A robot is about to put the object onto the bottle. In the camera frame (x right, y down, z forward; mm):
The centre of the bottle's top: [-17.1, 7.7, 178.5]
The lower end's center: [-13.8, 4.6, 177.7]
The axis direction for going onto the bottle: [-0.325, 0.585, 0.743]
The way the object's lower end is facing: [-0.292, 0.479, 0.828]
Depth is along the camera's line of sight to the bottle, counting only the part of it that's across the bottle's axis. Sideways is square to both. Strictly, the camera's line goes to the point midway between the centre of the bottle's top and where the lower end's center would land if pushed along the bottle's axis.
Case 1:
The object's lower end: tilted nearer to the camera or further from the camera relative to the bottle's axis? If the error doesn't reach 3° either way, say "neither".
Further
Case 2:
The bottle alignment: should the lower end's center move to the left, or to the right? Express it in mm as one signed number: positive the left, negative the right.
+1.6
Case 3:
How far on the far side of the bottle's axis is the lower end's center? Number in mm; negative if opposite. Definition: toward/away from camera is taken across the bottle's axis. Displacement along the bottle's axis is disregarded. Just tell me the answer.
+2.5
